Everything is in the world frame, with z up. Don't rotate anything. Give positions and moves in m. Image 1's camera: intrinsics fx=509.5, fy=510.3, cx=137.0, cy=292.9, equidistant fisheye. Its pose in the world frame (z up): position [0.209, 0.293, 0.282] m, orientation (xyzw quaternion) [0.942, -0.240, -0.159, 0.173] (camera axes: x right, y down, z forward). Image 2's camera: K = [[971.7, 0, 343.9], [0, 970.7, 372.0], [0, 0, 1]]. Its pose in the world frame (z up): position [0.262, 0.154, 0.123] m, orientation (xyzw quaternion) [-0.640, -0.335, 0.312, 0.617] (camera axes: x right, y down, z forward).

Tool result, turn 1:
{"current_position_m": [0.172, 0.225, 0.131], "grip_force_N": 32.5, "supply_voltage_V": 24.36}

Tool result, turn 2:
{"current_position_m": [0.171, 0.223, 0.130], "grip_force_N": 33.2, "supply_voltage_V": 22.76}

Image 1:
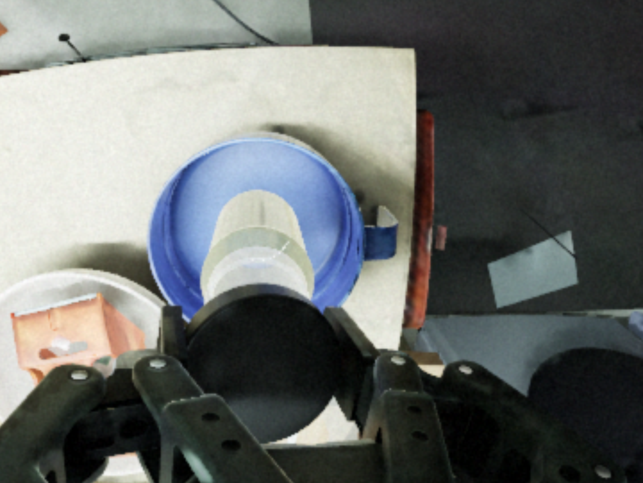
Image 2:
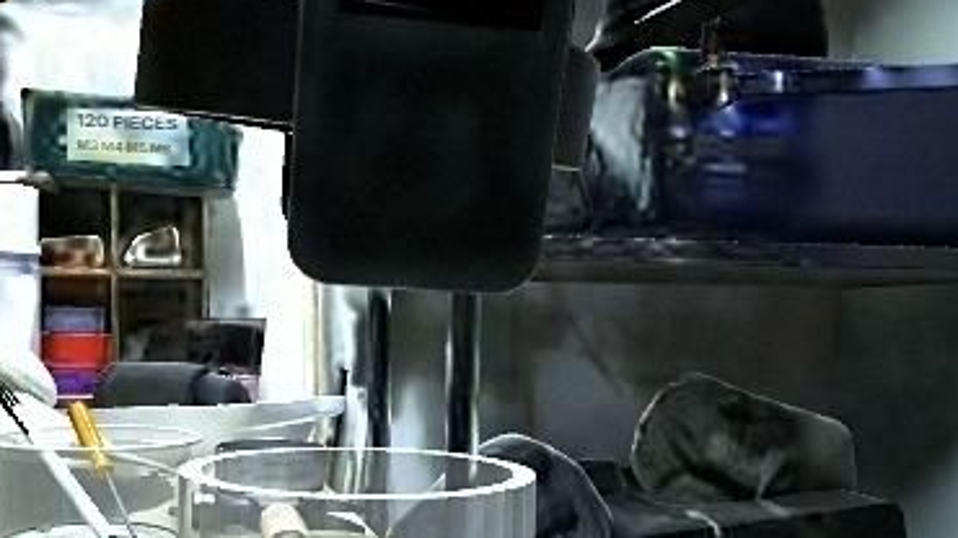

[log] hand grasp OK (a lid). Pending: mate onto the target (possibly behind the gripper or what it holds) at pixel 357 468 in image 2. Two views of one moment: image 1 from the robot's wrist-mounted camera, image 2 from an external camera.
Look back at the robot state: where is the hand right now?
[0.171, 0.223, 0.130]
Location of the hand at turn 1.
[0.172, 0.225, 0.131]
